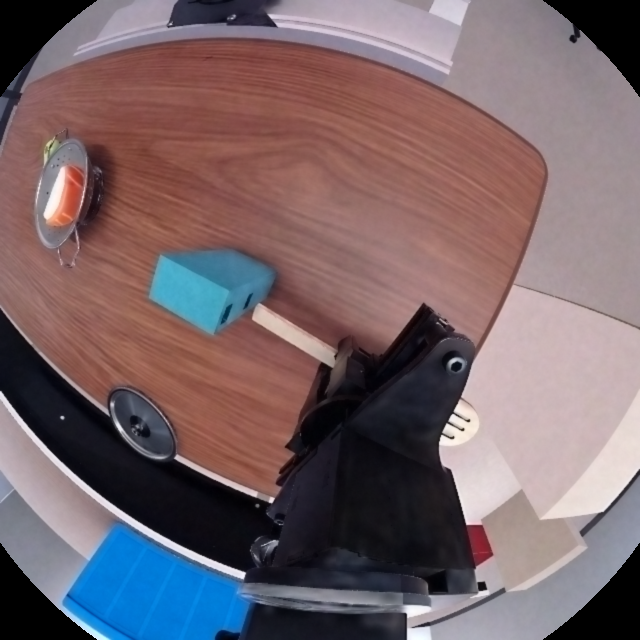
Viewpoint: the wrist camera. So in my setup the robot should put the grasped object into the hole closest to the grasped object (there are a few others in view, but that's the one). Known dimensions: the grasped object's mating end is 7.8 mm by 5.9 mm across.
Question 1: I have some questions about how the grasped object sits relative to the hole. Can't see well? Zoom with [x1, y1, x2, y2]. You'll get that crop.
[200, 260, 320, 380]
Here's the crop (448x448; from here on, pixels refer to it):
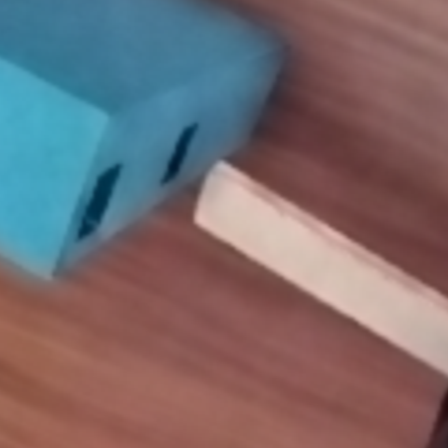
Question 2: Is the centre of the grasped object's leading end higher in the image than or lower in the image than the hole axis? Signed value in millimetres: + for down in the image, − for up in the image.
2.5
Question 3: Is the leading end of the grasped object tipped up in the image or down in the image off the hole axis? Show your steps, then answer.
Leading end at (202, 187)
30 mm back along its center line: (399, 305)
If it were straight, that would be at (408, 291)
The difference has a component of 17.0 px down in the image
At about 7.72 px/mm, that's 17.0 / 7.72 = 2.2 mm
Its rear end leans asin(2.2 / 30) = 4° that way, so its leading end points up in the image
Final answer: up
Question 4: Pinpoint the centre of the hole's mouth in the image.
(179, 154)
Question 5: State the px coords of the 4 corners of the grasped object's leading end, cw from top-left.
(208, 167), (221, 159), (197, 205), (183, 216)
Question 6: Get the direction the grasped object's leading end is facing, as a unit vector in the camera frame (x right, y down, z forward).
[-0.86, -0.51, -0.05]
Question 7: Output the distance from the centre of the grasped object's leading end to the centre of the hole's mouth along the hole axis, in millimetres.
6.0 mm
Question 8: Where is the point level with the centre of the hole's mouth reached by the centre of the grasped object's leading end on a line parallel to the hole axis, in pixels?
(162, 167)
